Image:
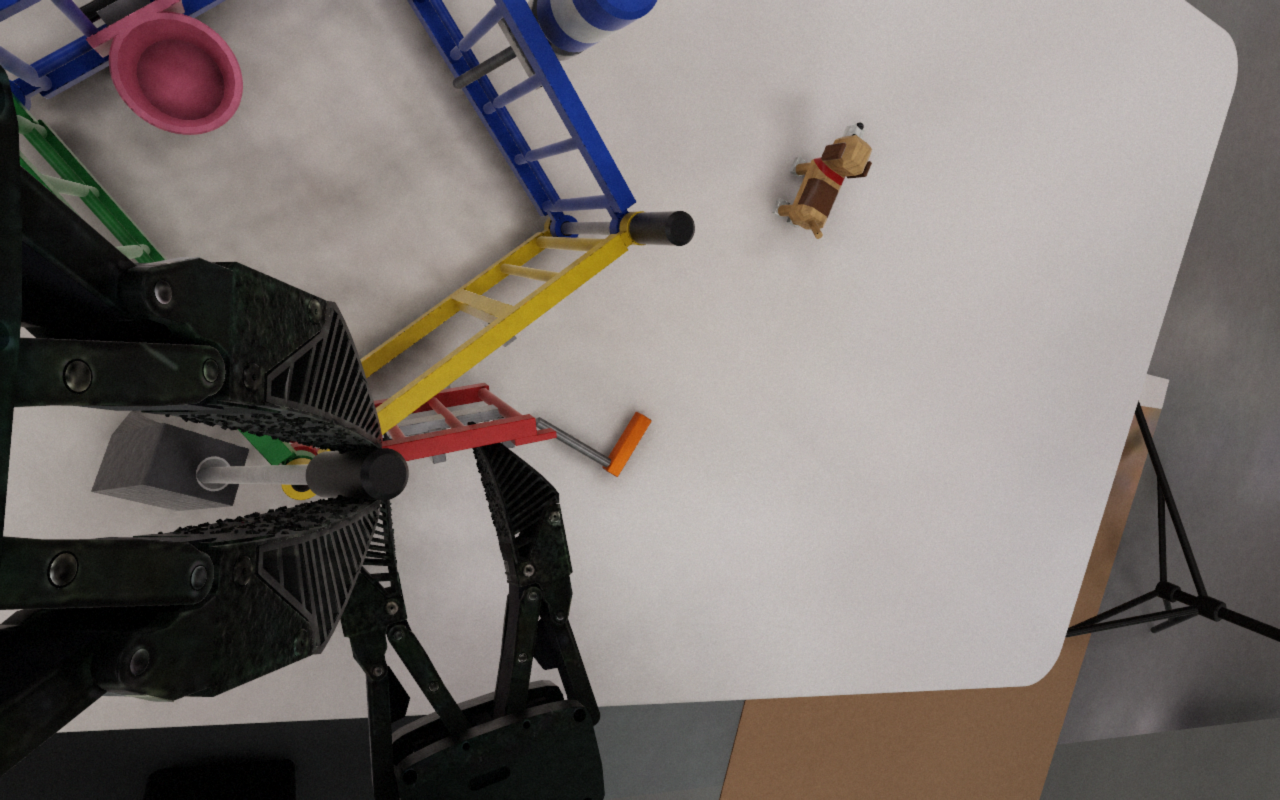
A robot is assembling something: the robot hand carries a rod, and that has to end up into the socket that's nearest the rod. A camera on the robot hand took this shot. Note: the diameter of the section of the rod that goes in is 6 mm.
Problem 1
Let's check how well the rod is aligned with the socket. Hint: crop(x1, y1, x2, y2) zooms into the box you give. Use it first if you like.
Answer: crop(150, 430, 260, 540)
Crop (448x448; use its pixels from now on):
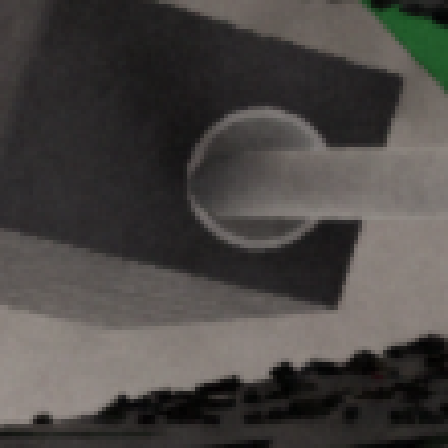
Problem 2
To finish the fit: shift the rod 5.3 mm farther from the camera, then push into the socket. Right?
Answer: Not yet. Swing the rod's rear end 2° up in the image and 10° farther from the camera, pivoting on its leading end. Then make that move, and slide it straight in.
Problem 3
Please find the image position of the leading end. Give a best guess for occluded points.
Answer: x=208, y=184
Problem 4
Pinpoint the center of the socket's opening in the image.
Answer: x=262, y=178
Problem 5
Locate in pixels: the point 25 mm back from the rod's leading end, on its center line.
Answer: x=299, y=183
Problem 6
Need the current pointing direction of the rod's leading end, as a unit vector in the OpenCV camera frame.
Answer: [-0.73, 0.07, 0.68]
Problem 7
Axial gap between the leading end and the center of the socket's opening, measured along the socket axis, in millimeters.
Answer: 0.9 mm
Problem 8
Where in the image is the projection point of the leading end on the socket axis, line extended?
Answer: x=267, y=177
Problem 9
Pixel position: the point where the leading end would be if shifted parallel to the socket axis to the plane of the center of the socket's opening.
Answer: x=203, y=184
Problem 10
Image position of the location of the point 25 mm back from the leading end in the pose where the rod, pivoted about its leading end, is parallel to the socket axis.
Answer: x=348, y=164
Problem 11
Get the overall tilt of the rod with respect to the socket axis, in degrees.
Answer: 10
